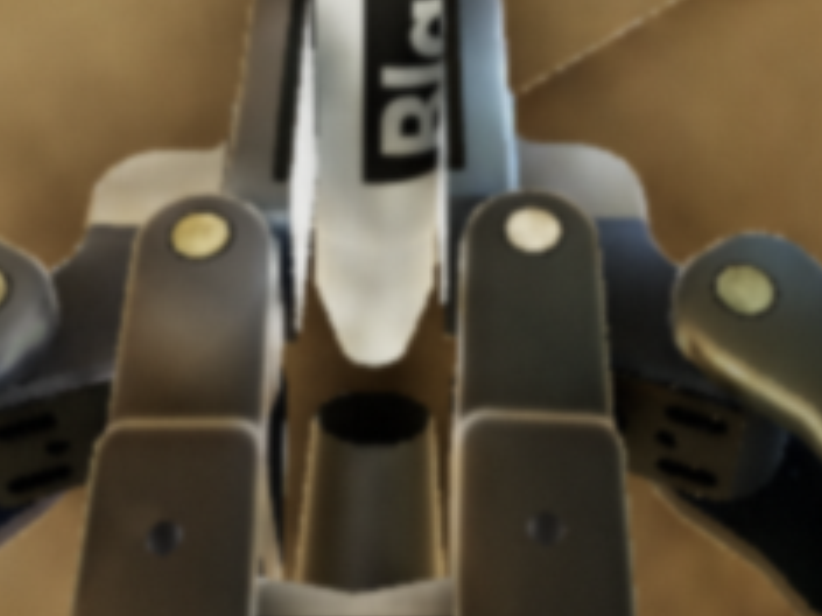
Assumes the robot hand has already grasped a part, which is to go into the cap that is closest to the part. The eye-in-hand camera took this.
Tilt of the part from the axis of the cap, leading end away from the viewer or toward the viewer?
away
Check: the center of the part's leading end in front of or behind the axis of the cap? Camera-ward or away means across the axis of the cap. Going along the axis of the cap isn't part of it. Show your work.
Leading end at (374, 344), cap at (373, 418)
Gap along the axis ≈ 11.0 mm
Pushed straight in, it lands at (372, 426)
Its miss has a component of 7.9 px toward the viewer
Scale that way ≈ 3.77 px/mm
Offset = 7.9 / 3.77 = 2.1 mm
Answer: in front
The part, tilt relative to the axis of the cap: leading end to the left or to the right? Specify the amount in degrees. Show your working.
Leading end at (374, 344)
30 mm back along its center line: (376, 134)
If it were straight, that would be at (380, 111)
The difference has a component of 3.2 px to the left
At about 8.41 px/mm, that's 3.2 / 8.41 = 0.4 mm
Its tail end leans asin(0.4 / 30) = 1° that way, so its leading end points to the right
Answer: 1° right
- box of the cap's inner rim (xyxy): [316, 392, 430, 447]
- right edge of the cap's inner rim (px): (431, 419)
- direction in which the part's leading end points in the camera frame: [-0.02, 0.92, 0.40]
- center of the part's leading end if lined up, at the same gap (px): (375, 337)
